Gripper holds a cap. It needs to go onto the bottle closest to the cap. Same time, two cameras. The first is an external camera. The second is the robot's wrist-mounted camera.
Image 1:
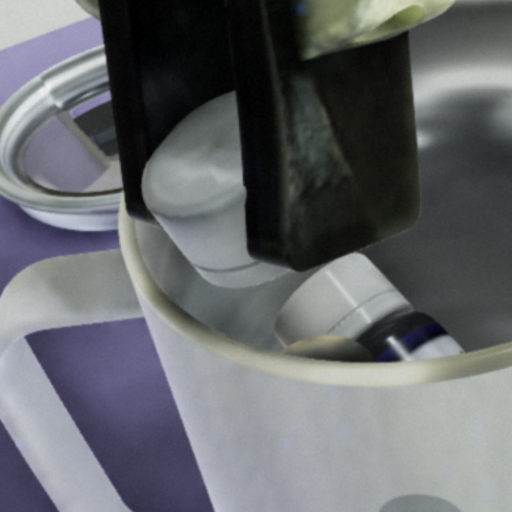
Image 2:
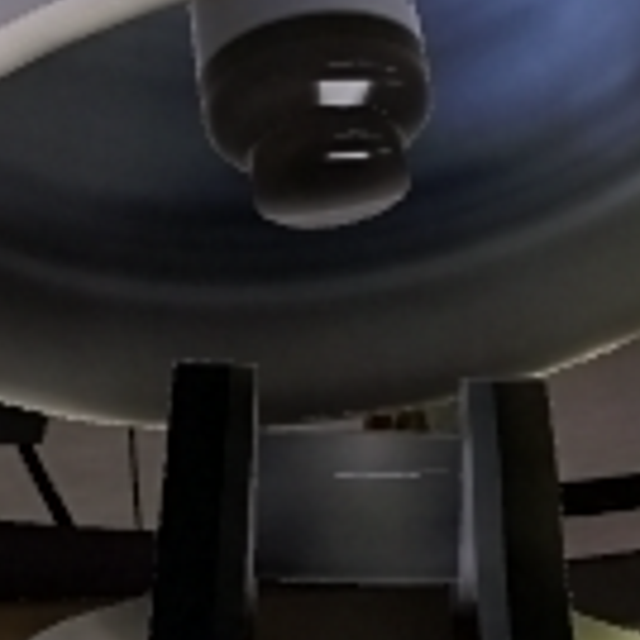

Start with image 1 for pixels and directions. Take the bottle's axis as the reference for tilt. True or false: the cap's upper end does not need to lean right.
false
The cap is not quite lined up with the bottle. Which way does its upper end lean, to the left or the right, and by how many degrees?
To the left, 17°
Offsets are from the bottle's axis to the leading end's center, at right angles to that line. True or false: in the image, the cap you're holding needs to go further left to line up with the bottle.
False
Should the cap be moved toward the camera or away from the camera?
toward the camera
